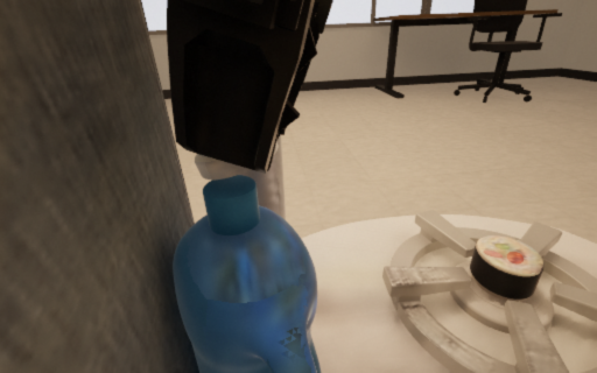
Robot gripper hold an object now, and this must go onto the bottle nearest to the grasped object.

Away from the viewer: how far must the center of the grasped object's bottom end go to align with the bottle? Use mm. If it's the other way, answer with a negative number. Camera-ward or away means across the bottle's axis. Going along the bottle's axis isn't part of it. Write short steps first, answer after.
Leading end at (240, 160), bottle at (229, 185)
Gap along the axis ≈ 3.7 mm
Pushed straight on, it lands at (241, 171)
Its miss has a component of 12.4 px away from the viewer
Scale that way ≈ 1.38 px/mm
Offset = 12.4 / 1.38 = 9.0 mm
Answer: -9.0

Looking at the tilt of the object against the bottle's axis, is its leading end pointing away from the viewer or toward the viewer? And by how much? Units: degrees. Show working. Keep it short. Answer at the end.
If it were straight, the object would be seen about 68° from end-on
It's seen about 73° from end-on
Its back end leans 73 - 68 = 5° away from the viewer, so its leading end points toward the viewer
Answer: toward, 5°
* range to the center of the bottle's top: 9.0 cm
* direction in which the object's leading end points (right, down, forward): [0.30, 0.86, 0.42]
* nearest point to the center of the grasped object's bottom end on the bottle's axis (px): (227, 174)
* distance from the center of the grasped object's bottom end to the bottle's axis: 10.0 mm
